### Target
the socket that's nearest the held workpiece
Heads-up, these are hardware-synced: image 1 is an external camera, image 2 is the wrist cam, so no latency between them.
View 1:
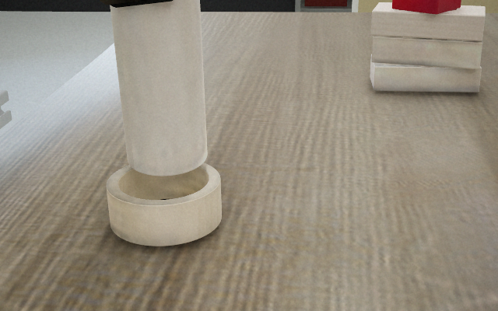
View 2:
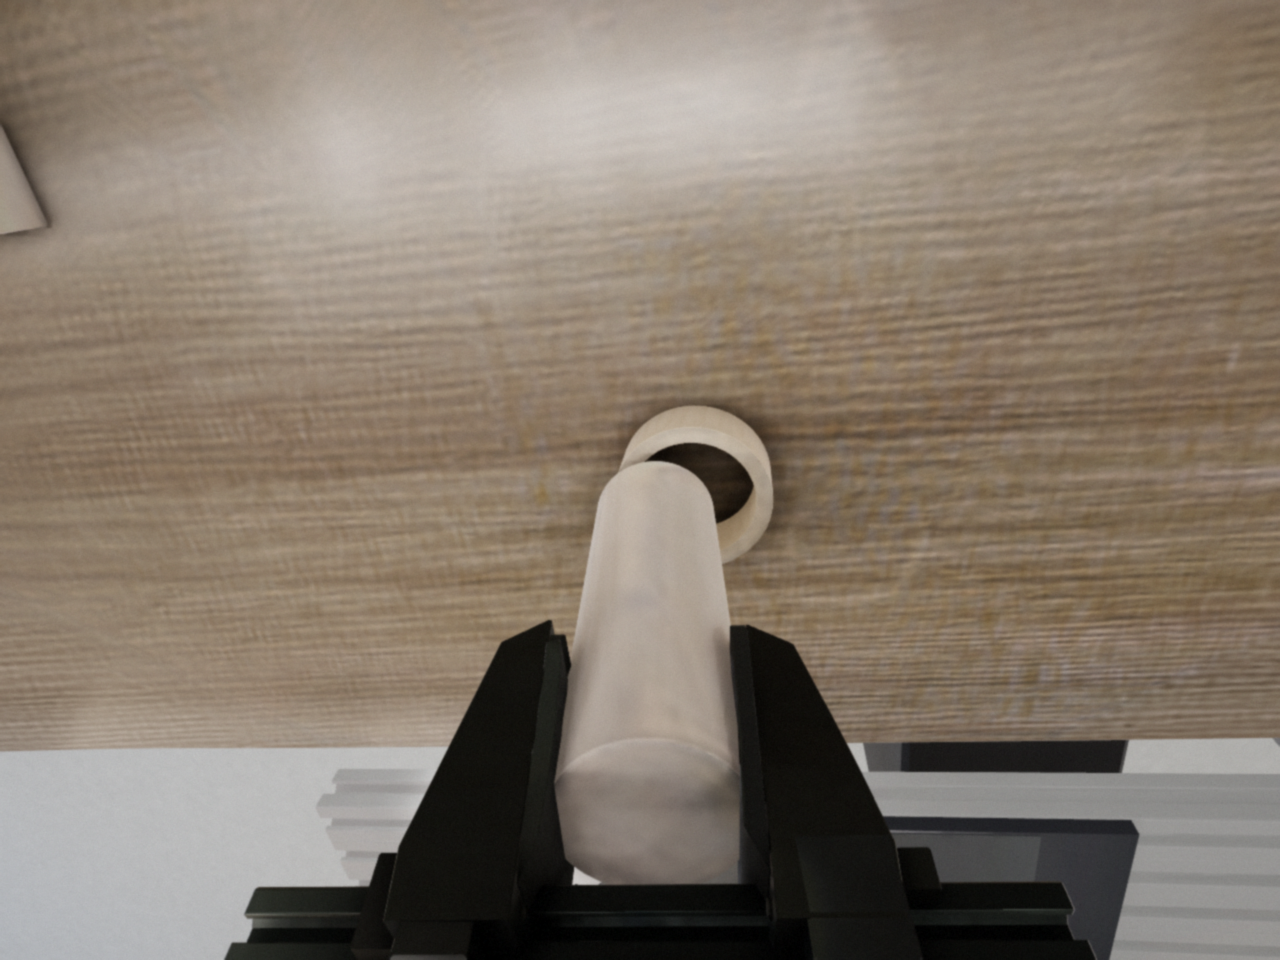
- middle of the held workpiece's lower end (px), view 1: (167, 156)
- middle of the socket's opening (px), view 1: (163, 179)
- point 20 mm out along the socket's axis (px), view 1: (160, 127)
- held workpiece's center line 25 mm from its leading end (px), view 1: (162, 94)
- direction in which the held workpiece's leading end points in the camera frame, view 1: [0.01, 0.88, 0.47]
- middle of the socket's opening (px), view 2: (692, 501)
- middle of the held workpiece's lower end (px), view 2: (655, 513)
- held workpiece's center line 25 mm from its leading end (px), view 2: (654, 565)
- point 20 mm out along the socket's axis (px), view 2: (687, 541)
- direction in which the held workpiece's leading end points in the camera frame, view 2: [0.03, -0.42, 0.91]
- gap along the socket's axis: 5 mm
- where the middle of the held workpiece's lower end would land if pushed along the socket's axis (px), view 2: (657, 504)
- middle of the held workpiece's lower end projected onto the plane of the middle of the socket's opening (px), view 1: (168, 169)
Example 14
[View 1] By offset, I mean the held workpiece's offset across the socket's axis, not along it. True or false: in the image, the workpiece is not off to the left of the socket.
True
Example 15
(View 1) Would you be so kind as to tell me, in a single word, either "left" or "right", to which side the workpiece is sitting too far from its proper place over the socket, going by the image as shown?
right
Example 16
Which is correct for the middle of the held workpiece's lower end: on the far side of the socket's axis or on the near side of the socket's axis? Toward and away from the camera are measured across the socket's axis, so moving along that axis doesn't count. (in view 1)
far side
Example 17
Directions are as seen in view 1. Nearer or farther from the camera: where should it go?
nearer
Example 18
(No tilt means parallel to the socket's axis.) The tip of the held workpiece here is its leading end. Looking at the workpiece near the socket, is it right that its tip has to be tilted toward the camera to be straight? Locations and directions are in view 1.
Yes
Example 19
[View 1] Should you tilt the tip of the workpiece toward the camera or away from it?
toward
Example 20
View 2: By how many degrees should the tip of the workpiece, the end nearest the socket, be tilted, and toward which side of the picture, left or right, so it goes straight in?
5° to the right
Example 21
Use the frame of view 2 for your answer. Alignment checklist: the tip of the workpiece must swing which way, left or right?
right
